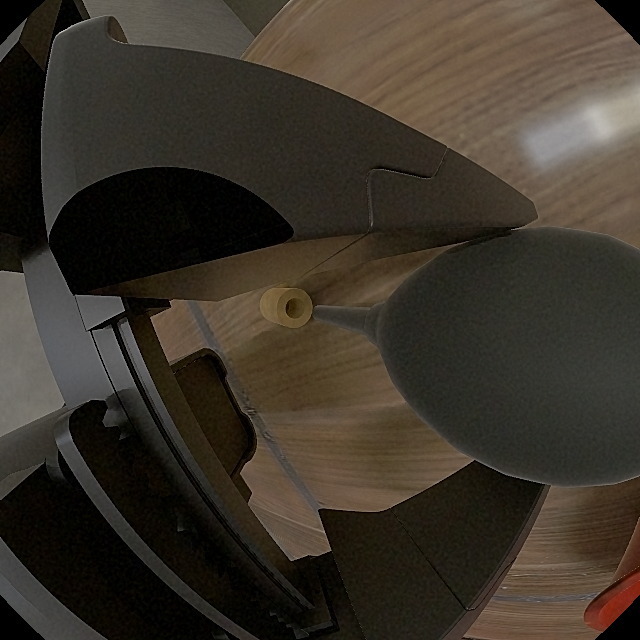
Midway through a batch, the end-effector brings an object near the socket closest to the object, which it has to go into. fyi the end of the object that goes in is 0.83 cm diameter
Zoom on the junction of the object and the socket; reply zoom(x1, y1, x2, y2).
zoom(260, 280, 360, 380)
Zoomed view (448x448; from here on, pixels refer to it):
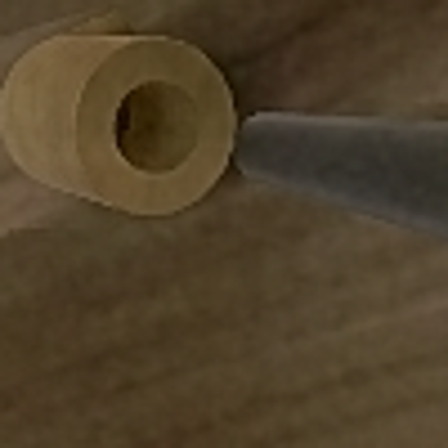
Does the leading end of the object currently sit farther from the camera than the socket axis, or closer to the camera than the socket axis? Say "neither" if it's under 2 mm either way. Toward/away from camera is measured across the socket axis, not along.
farther
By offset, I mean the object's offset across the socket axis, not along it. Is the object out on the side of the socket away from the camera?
Yes
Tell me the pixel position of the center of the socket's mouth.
(157, 127)
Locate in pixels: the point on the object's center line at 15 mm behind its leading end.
(351, 161)
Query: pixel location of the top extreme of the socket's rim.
(165, 80)
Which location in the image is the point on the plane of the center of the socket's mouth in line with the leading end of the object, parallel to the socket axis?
(204, 137)
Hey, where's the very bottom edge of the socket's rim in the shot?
(148, 173)
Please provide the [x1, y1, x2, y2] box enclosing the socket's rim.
[113, 80, 199, 173]
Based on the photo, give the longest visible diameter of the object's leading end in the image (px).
69
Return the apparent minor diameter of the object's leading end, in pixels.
58
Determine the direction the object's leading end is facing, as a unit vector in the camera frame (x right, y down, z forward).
[-0.55, -0.11, 0.83]
